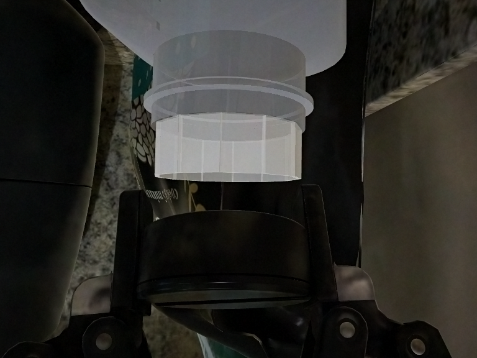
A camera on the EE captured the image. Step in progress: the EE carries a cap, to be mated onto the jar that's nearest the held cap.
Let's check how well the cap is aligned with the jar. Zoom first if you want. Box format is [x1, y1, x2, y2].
[100, 118, 340, 358]
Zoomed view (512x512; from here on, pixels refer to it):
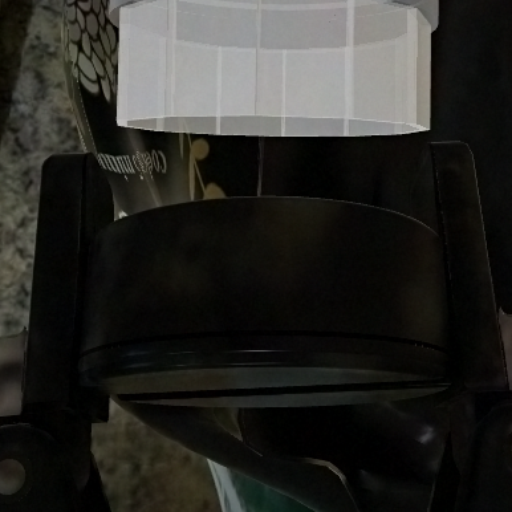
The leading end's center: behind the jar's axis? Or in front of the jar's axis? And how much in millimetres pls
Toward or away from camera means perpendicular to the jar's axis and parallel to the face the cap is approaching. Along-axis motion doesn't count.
Can't tell exactly from this view: probably between 8 mm in front and 5 mm behind. A closer look or another angle would help.
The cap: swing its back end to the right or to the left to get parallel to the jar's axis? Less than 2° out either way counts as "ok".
ok
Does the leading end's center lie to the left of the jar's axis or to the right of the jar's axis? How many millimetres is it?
0 mm
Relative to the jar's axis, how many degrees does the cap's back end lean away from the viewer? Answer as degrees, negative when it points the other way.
-21
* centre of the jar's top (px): (272, 127)
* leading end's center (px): (267, 251)
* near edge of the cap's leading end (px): (267, 193)
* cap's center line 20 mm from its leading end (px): (267, 388)
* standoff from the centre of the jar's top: 19 mm
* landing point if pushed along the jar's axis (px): (269, 129)
